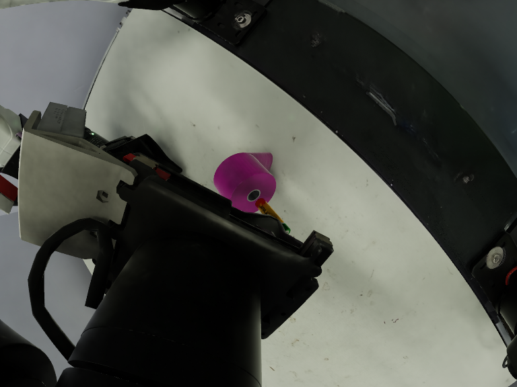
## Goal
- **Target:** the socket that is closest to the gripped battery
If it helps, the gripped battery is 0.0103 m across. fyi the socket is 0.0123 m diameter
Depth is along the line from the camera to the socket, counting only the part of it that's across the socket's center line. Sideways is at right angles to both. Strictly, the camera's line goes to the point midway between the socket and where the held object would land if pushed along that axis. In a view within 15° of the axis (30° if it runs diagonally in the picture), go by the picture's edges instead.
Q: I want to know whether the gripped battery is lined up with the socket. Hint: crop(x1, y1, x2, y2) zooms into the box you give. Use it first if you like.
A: crop(210, 150, 310, 250)
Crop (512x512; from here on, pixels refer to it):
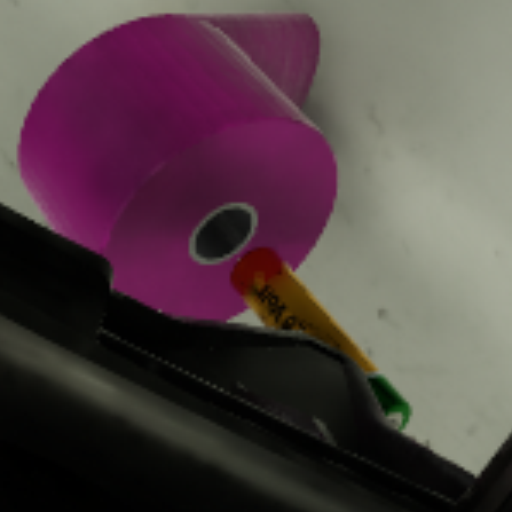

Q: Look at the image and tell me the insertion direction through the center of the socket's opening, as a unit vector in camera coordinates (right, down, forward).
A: [-0.51, -0.62, 0.60]

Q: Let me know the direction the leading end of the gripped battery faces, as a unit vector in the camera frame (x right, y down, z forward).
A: [-0.50, -0.58, 0.64]

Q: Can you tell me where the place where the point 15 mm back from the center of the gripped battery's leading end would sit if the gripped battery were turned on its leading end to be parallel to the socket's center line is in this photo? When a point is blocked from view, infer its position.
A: (297, 322)

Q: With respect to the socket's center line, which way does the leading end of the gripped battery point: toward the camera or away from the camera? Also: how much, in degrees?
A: away, 3°

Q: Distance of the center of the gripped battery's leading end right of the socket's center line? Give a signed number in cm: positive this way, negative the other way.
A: 0.0

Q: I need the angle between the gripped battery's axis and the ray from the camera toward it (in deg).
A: 52°

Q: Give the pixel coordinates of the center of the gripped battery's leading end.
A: (253, 267)

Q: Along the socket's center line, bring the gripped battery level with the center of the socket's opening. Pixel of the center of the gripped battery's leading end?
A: (224, 232)

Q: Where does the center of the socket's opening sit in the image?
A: (223, 234)

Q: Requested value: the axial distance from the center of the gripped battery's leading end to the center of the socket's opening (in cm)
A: 1.0 cm
